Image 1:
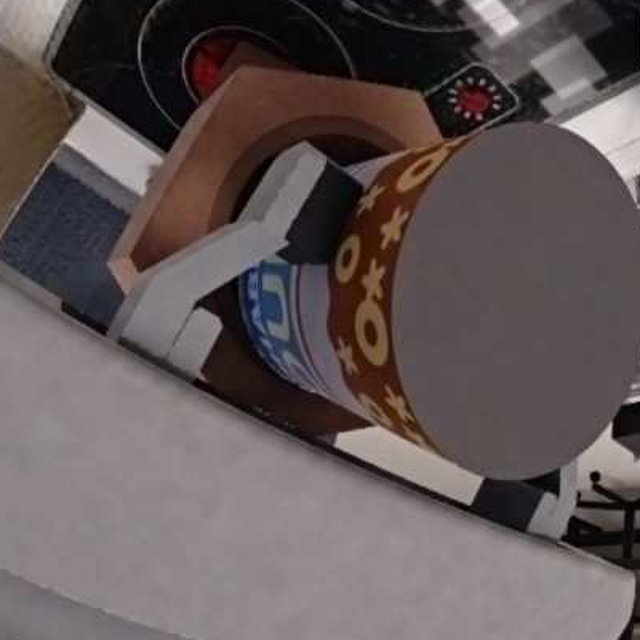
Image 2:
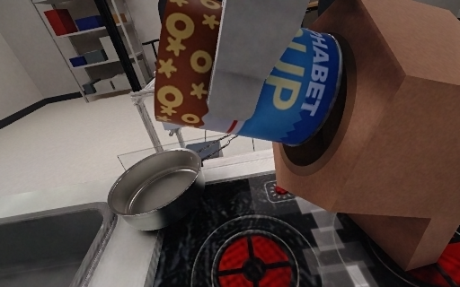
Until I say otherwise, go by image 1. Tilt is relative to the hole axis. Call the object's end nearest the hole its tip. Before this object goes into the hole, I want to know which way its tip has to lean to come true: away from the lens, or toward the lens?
Toward the lens
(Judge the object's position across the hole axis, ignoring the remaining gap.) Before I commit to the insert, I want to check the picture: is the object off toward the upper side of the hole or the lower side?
It's off toward the lower side in the picture.
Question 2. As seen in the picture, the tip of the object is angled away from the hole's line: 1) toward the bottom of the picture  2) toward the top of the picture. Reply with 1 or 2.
2
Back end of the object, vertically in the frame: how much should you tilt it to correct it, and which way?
3°, up
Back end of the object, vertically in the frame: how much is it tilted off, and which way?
3°, down
